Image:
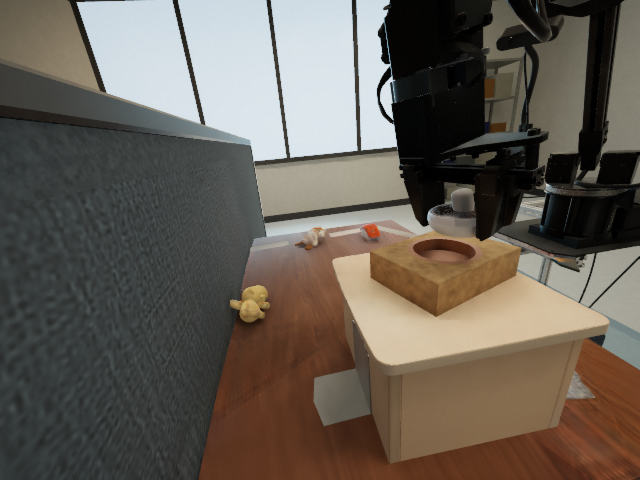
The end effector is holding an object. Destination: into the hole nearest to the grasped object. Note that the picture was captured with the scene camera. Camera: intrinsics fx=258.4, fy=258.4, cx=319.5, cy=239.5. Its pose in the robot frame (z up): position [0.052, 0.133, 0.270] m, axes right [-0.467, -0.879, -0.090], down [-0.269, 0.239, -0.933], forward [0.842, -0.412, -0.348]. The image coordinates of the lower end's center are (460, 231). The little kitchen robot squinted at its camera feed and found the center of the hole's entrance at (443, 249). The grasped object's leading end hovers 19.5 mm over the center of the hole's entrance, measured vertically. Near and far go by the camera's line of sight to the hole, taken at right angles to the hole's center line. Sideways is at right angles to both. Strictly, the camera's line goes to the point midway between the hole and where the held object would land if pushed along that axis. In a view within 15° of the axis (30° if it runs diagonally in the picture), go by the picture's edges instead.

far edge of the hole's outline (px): (444, 239)
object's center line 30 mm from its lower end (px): (463, 192)
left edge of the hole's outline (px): (413, 246)
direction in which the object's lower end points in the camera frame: [0.11, 0.93, 0.35]
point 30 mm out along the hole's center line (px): (446, 214)
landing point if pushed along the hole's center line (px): (457, 254)
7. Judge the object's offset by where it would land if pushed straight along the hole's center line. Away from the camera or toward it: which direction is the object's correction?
Away from the camera.
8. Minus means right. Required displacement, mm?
11.0 mm
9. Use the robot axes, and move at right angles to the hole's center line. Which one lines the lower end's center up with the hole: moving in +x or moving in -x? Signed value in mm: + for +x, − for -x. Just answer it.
+13.9
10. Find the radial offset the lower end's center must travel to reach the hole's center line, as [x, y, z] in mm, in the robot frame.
[13.9, -0.6, 0.0]
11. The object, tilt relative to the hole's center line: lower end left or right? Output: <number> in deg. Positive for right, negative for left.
+1
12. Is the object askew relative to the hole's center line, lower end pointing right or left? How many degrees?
right, 1°
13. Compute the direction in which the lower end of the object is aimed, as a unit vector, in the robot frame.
[0.00, -0.02, -1.00]
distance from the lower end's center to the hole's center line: 13.9 mm
